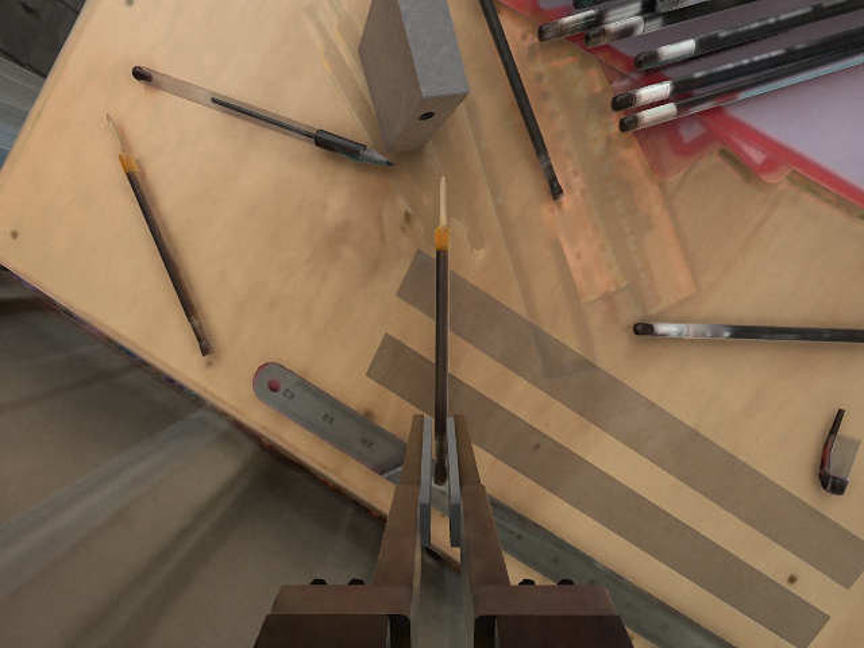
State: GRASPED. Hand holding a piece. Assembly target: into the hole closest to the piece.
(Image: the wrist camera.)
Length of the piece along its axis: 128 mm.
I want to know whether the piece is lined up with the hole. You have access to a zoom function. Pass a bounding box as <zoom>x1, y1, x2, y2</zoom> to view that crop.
<zoom>330, 60, 520, 250</zoom>
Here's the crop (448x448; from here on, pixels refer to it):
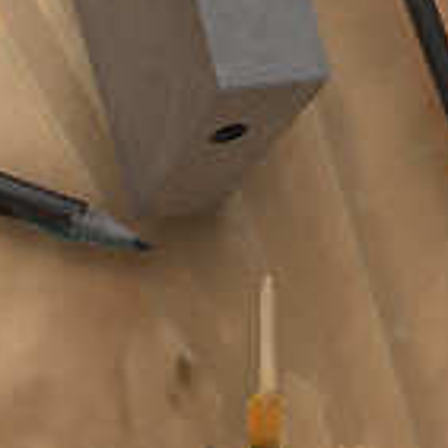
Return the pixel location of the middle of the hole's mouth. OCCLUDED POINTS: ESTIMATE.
(228, 133)
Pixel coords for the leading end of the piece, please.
(267, 276)
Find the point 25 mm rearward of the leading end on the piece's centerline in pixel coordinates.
(266, 421)
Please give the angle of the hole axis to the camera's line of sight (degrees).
70 degrees
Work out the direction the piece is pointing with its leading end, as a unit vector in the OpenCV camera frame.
[0.01, -1.00, -0.05]
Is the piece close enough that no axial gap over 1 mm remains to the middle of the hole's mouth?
no
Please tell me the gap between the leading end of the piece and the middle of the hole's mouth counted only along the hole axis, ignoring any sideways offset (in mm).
24.5 mm
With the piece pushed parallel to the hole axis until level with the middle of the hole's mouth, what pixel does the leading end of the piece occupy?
(229, 132)
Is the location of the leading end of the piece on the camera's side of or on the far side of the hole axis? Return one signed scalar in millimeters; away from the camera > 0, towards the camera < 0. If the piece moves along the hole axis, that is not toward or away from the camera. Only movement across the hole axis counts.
-0.4
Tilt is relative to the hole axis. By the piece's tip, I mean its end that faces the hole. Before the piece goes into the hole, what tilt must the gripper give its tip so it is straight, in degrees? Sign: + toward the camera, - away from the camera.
+6°
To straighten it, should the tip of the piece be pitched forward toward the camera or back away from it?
The tip should be pitched forward toward the camera.
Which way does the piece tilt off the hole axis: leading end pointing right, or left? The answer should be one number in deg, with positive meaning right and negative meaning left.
16
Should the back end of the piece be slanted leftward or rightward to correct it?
It should be slanted rightward.
